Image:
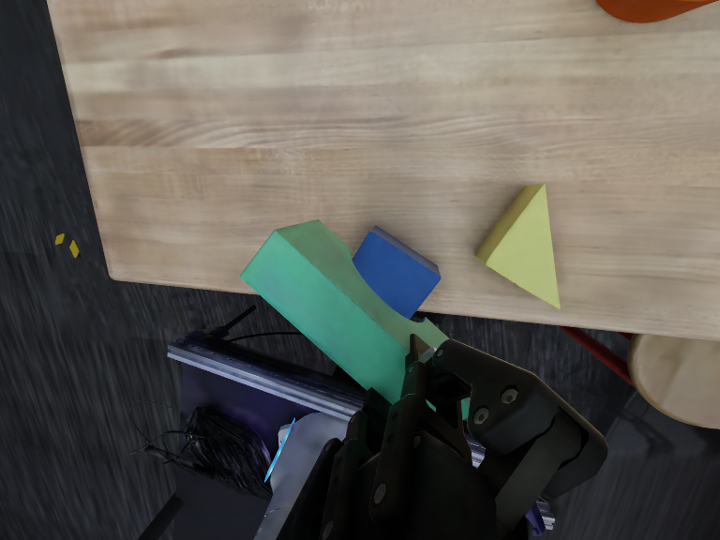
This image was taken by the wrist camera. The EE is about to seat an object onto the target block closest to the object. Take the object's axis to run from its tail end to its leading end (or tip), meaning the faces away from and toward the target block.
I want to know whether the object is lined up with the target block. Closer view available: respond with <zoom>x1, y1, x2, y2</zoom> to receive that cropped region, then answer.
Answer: <zoom>250, 180, 490, 420</zoom>
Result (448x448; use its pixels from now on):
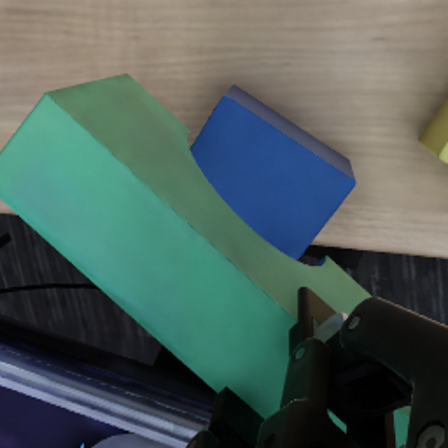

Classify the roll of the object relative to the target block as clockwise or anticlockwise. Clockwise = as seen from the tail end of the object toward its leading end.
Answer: Clockwise

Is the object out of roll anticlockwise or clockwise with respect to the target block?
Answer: Clockwise

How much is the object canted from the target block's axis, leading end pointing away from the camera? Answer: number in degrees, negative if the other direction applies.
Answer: 1

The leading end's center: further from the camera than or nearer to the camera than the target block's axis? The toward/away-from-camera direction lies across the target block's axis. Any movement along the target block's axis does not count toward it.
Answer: Further

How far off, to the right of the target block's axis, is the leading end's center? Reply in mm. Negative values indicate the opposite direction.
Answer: -4

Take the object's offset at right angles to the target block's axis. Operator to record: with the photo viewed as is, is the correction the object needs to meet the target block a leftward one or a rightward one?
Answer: Rightward

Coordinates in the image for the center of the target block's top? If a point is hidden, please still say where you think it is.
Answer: (247, 200)

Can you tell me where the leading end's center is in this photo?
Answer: (230, 220)

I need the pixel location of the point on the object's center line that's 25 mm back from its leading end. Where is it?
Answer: (221, 241)

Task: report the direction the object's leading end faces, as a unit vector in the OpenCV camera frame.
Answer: [0.18, -0.25, 0.95]

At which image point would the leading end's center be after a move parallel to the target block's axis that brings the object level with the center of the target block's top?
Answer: (238, 200)

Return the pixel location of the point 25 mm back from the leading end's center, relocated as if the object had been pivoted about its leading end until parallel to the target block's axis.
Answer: (221, 243)
